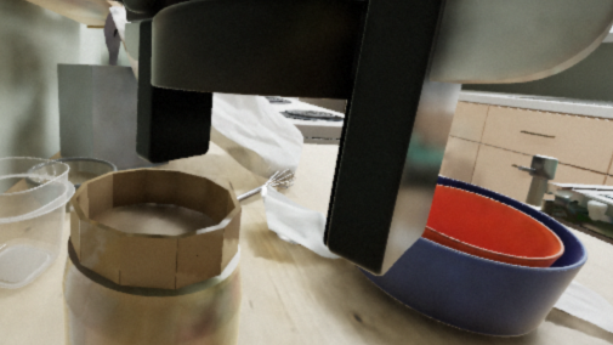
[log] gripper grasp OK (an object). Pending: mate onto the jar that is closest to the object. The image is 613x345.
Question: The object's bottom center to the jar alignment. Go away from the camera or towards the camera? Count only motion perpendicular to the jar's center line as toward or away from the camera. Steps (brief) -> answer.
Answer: Bottom at [262, 91], jar at [157, 194]
Gap along the axis ≈ 27.5 mm
Pushed straight on, it lands at [251, 210]
Its miss has a component of 7.4 px towards the camera
Scale that way ≈ 1.72 px/mm
Offset = 7.4 / 1.72 = 4.3 mm
=> Away
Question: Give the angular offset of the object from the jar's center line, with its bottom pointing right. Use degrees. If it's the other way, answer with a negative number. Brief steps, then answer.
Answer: Bottom at [262, 91]
10 mm back along its center line: [266, 43]
If it were straight, that would be at [267, 43]
The difference has a component of 0.6 px left
At about 4.96 px/mm, that's 0.6 / 4.96 = 0.1 mm
Its top leans asin(0.1 / 10) = 1° that way, so its bottom points right
=> 1
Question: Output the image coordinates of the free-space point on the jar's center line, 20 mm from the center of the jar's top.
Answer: [160, 117]
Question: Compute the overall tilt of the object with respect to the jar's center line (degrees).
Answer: 1°
